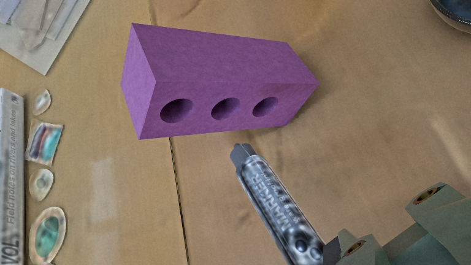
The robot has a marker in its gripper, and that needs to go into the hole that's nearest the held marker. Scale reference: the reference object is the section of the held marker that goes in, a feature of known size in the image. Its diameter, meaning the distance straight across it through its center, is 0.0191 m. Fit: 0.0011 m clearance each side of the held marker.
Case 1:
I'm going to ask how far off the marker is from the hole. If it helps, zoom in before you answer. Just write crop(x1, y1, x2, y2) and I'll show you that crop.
crop(90, 0, 340, 250)
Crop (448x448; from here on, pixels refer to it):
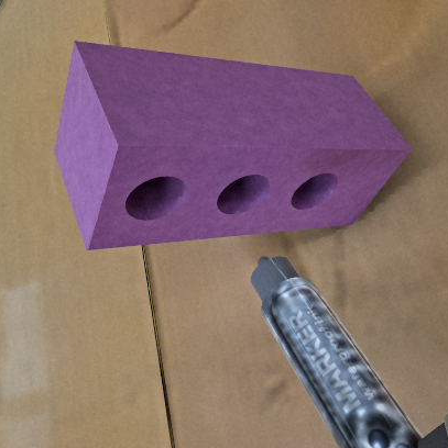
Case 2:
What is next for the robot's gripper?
Swing the marker's tail end 4.0° to the left and 11.2° away from the viewer, pivoting on its leading end. Move the marker 5 mm to the right and 3 mm away from the viewer. Then push it straight in.
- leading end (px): (261, 258)
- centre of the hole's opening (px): (243, 195)
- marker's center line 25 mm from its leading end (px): (296, 312)
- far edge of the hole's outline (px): (250, 208)
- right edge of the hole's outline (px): (269, 181)
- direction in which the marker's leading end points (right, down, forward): [-0.43, -0.64, 0.64]
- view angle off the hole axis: 56.1°
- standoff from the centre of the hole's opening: 28 mm
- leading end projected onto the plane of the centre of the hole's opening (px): (228, 197)
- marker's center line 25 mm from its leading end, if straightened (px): (294, 321)
